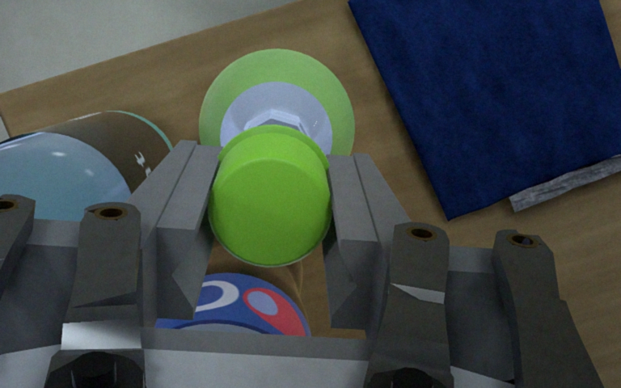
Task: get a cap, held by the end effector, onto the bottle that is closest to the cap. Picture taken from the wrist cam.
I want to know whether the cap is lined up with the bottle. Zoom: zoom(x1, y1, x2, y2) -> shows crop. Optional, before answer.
zoom(220, 80, 430, 290)
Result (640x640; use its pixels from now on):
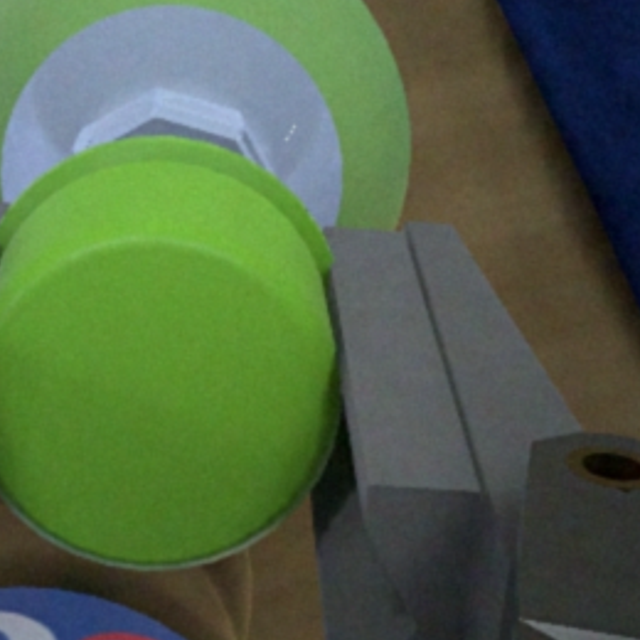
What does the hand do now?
Tilt the cap's rear end 7° toward the top of the picture, pivoting on its leading end. Shift the cap 1.6 mm toward the top of the picture. Then slide it straight on.
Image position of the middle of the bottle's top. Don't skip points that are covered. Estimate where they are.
(168, 223)
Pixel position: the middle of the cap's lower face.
(159, 315)
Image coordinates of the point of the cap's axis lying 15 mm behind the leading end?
(154, 373)
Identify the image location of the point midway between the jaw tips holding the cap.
(160, 322)
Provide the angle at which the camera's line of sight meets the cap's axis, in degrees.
19°
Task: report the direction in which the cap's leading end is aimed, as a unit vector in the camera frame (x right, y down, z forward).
[-0.03, -0.34, 0.94]
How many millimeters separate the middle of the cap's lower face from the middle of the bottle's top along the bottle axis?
Can't tell exactly from nearly end-on: roughly 30 to 51 mm. A look from the side would settle it.
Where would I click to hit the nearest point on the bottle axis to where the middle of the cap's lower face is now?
(162, 297)
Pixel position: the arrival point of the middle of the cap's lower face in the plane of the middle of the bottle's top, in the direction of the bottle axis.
(165, 238)
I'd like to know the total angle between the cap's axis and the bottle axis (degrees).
7°
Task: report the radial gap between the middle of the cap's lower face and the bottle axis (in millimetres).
1.7 mm
